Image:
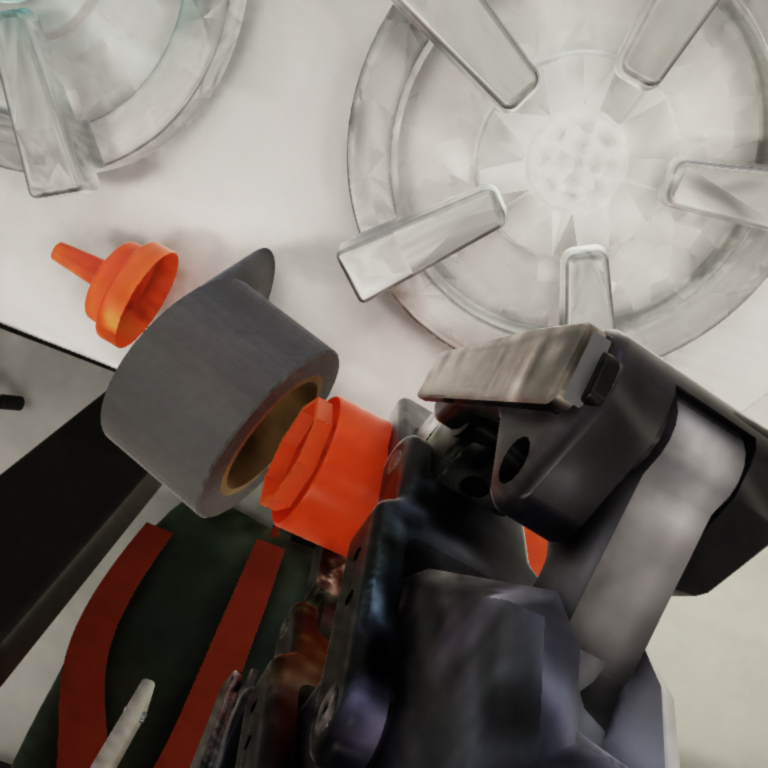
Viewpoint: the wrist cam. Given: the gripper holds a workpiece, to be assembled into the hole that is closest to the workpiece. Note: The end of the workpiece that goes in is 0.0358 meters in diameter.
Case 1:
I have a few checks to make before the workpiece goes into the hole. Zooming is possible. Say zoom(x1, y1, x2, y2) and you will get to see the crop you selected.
zoom(110, 230, 420, 540)
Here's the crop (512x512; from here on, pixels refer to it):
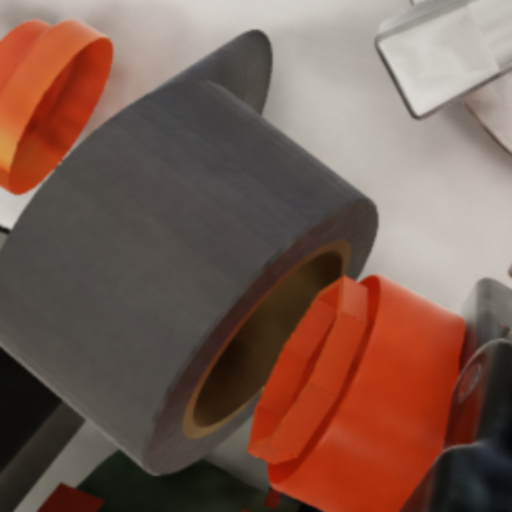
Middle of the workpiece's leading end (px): (295, 363)
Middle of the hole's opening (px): (271, 339)
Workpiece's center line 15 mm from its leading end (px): (381, 406)
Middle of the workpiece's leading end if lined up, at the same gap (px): (318, 377)
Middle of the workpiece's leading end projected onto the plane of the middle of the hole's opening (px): (243, 321)

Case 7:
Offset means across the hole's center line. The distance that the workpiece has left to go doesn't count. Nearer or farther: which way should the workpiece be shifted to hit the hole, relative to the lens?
Farther

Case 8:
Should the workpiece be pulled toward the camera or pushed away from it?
pushed

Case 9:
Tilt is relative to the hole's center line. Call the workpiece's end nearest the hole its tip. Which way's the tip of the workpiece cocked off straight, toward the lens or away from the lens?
Toward

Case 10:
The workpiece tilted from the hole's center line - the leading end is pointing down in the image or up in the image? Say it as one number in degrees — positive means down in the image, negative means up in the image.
11.7

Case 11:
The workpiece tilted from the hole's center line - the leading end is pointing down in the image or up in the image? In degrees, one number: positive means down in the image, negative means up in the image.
11.7
